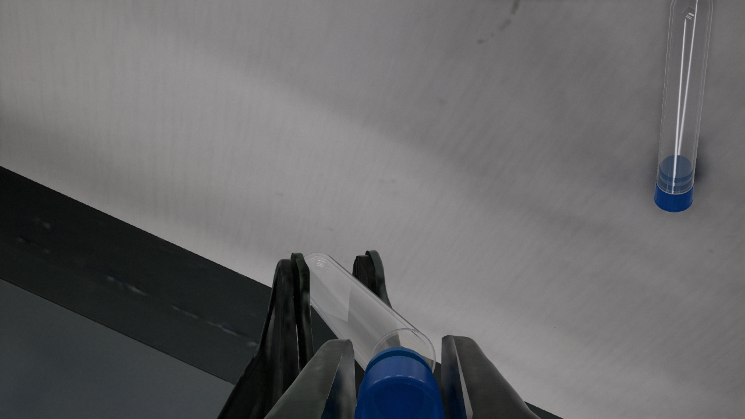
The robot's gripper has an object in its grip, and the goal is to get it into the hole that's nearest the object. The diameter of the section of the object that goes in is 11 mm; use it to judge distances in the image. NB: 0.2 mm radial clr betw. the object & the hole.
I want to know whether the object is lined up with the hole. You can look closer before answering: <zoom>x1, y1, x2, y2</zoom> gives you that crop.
<zoom>260, 189, 490, 419</zoom>
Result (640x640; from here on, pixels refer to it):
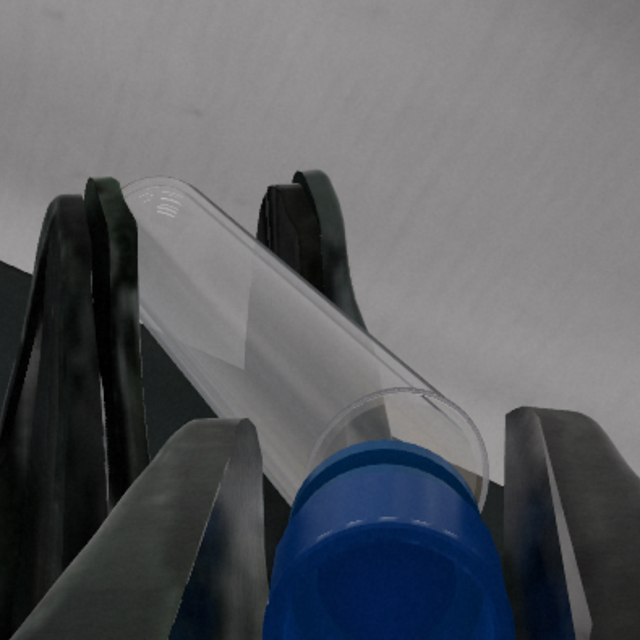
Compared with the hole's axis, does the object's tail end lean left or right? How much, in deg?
16° left
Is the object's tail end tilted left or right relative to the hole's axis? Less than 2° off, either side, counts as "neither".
Left
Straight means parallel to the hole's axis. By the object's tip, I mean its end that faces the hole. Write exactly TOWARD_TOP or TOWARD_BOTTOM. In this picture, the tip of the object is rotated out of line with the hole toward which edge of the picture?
TOWARD_TOP
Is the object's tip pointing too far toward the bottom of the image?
No
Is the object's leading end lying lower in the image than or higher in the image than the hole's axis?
Higher
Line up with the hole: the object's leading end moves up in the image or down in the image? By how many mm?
1.4 mm down
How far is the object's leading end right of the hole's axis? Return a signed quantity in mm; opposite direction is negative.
-4.1
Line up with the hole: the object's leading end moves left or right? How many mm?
4.1 mm right
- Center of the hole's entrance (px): x=397, y=483
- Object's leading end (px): x=384, y=522
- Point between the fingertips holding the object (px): x=388, y=387
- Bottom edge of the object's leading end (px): x=384, y=612
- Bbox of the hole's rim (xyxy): [309, 394, 483, 571]
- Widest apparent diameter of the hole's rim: 185 px
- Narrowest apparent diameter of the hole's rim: 167 px
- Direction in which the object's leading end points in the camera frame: [0.02, -0.18, 0.98]
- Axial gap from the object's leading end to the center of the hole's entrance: 10.5 mm
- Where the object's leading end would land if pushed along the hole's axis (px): x=334, y=467
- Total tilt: 17°
